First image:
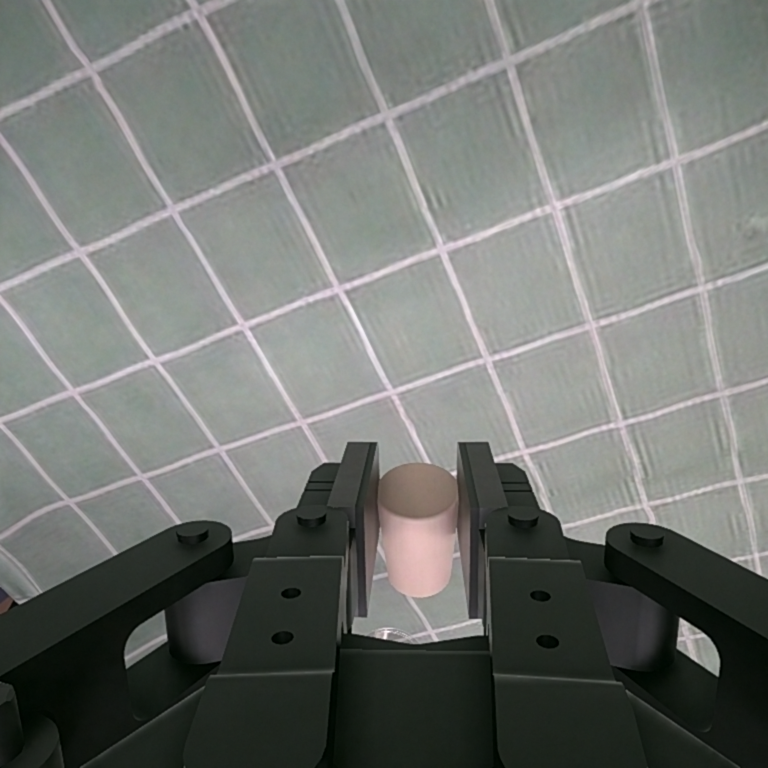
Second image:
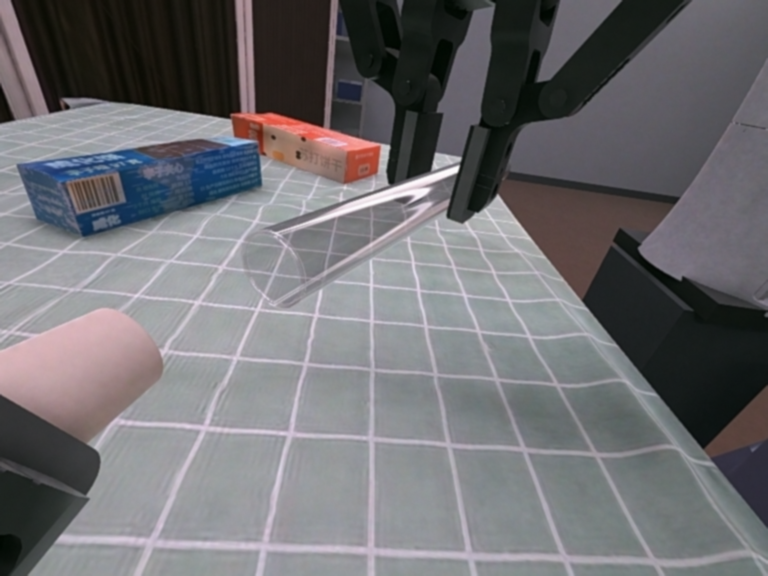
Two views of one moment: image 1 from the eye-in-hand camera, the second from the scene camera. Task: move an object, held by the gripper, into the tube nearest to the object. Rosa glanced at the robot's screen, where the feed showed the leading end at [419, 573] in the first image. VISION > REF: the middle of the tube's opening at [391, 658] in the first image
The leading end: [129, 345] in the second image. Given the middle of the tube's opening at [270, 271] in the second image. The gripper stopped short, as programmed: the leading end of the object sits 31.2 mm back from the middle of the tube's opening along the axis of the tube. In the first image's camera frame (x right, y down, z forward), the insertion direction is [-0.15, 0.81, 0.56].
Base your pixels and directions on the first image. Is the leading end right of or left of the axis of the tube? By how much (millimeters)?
Right, 0.9 mm
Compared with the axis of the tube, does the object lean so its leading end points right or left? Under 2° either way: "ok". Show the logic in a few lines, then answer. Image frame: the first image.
Leading end at [419, 573]
20 mm back along its center line: [418, 514]
If it were straight, that would be at [435, 515]
The difference has a component of 16.5 px left
At about 4.4 px/mm, that's 16.5 / 4.4 = 3.7 mm
Its back end leans asin(3.7 / 20) = 11° that way, so its leading end points right
Answer: Right
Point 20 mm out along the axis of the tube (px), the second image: [192, 307]
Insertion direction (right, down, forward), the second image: [0.51, -0.38, 0.77]
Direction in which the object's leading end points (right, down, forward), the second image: [0.33, -0.44, 0.83]
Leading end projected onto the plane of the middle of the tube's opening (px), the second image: [265, 279]
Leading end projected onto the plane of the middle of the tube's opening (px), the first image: [398, 649]
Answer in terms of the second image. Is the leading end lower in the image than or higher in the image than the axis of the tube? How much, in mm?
Lower, 1.3 mm
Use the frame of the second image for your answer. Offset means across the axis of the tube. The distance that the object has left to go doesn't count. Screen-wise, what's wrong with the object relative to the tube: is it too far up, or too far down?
It's too far down on the screen.
